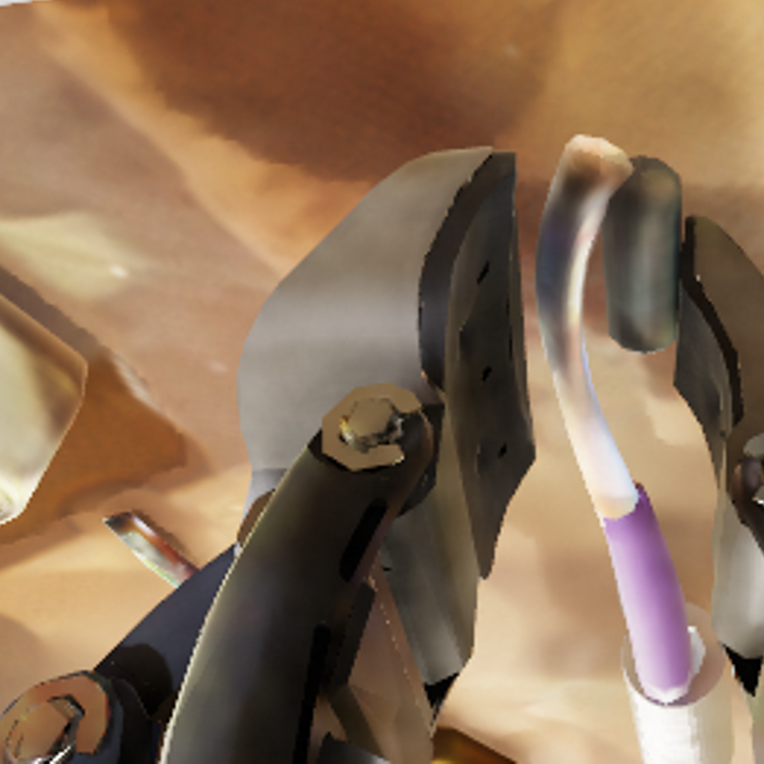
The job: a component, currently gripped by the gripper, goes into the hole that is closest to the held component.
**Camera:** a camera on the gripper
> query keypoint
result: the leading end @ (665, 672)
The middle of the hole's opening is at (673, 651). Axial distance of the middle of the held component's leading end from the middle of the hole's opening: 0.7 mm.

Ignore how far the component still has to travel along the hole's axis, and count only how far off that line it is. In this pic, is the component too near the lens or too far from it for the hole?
Too near
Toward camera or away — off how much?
5 mm toward the camera.
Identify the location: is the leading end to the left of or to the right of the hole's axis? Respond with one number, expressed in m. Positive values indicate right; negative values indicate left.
-0.003
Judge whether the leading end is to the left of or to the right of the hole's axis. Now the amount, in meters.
left, 0.003 m
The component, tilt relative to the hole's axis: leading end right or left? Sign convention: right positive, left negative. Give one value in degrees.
0
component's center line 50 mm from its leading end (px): (644, 543)
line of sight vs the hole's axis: 27°
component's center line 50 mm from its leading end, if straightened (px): (645, 545)
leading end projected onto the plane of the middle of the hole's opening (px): (666, 674)
